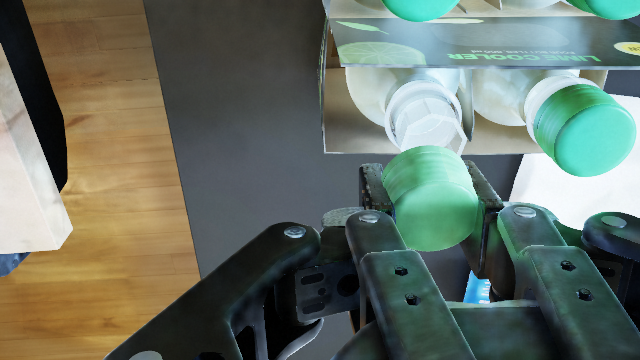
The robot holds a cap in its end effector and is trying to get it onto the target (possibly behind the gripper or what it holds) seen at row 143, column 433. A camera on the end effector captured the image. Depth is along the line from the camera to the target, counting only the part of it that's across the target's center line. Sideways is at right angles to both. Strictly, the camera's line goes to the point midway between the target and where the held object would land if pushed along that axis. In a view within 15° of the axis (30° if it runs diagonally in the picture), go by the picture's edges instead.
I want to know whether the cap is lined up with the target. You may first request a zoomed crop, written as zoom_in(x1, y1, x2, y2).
zoom_in(320, 60, 510, 250)
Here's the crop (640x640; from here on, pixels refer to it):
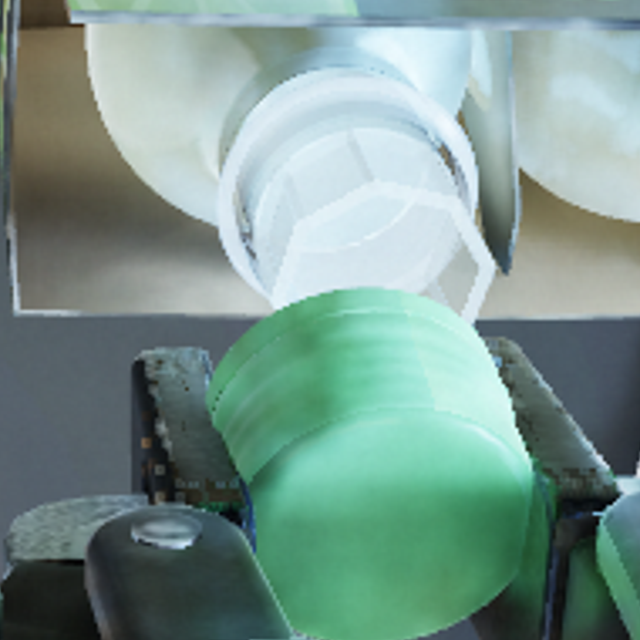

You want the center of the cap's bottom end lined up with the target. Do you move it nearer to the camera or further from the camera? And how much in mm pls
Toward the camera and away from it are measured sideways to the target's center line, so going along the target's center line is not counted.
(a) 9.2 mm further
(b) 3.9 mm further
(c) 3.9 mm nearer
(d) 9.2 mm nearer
c

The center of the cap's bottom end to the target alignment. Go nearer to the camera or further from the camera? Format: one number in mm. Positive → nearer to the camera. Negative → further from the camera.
+3.9

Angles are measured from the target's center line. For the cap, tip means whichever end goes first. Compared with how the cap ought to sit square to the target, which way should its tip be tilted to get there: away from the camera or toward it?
Away from the camera

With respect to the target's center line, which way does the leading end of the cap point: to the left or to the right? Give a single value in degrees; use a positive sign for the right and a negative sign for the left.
+2

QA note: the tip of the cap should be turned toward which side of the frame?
Left

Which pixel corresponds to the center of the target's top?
(382, 282)

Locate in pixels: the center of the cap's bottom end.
(348, 410)

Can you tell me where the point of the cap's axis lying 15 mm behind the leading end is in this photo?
(379, 519)

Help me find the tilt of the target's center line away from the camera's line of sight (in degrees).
28°

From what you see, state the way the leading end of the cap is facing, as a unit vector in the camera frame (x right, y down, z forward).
[-0.01, -0.58, 0.81]

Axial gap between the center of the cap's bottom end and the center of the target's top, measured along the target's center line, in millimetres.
12.9 mm

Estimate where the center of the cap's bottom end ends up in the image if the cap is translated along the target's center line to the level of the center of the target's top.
(325, 343)
